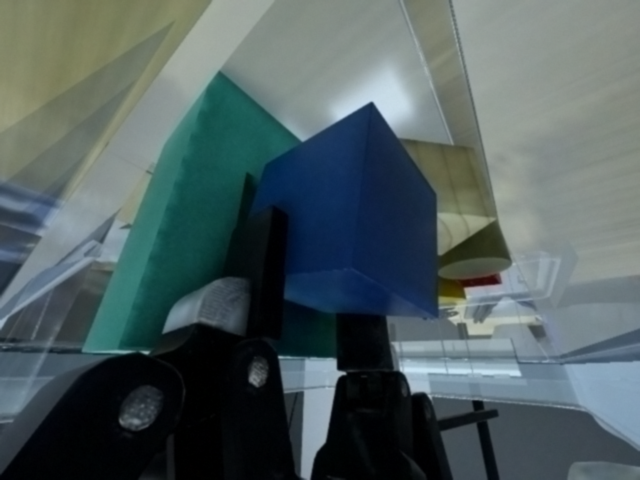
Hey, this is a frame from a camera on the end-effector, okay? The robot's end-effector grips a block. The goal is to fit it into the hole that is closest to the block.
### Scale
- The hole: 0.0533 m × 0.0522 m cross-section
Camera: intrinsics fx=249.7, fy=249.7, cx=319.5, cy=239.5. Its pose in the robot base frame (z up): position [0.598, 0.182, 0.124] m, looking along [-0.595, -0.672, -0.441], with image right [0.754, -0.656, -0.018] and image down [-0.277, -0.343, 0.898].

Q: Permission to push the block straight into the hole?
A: No. Tilt the block's rear end 6° up in the image and 5° away from the camera, pivoting on its leading end. Roll it 4° counterclockwise, as seen from its rear end. Then push it straight in.
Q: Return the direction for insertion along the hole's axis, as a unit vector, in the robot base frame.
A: [-1.00, 0.00, 0.00]
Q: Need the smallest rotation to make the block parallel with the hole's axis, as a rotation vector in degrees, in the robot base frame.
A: [0, 8, -1]
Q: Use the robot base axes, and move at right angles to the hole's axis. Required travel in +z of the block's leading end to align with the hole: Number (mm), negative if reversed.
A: -0.4
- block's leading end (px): (296, 242)
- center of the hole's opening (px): (287, 245)
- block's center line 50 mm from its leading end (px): (402, 219)
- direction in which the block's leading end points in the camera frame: [-0.74, 0.15, 0.66]
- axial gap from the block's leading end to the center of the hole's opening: 6.3 mm
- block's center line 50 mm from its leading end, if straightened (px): (402, 201)
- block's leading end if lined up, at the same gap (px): (296, 241)
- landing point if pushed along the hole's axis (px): (287, 246)
